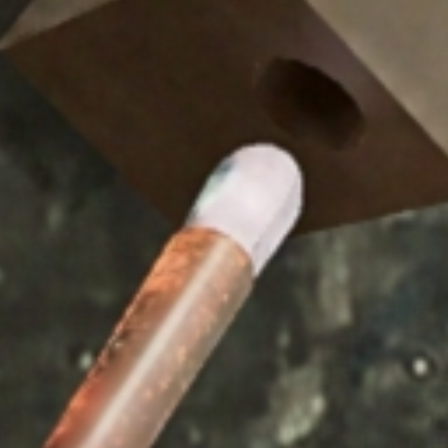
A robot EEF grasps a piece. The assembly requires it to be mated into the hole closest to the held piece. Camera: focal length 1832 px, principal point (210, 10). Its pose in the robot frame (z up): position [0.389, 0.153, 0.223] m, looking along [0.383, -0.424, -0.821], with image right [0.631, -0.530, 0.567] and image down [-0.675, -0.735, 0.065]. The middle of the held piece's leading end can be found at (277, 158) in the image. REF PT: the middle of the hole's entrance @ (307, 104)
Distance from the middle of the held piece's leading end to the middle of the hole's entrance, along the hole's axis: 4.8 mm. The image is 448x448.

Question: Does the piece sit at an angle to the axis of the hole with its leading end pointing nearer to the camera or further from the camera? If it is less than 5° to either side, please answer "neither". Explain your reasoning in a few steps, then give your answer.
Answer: If it were straight, the piece would be seen about 59° from end-on
It's seen about 48° from end-on
Its rear end leans 59 - 48 = 11° nearer to the camera, so its leading end points further from the camera
Final answer: further

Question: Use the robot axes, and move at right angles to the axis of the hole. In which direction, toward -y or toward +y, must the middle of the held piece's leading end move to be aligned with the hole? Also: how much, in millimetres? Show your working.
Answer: Move to the right ≈ -0.5 mm, along [0.13, -0.81, 0.57]
Move further from the camera ≈ -4.2 mm, along [-0.18, -0.58, -0.79]
y: -0.5 × -0.81 + -4.2 × -0.58 = 2.8 mm
Final answer: 2.8 mm +y

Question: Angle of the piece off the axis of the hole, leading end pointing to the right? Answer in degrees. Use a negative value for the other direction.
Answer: -1

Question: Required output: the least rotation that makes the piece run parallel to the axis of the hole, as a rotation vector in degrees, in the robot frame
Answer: [1, -9, 5]

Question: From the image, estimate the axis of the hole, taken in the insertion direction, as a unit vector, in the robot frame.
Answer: [0.98, 0.00, -0.22]

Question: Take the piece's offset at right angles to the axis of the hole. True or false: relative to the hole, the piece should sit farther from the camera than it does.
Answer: False
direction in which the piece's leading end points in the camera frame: [0.42, -0.58, 0.70]
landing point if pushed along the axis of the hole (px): (299, 125)
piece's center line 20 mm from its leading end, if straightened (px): (181, 305)
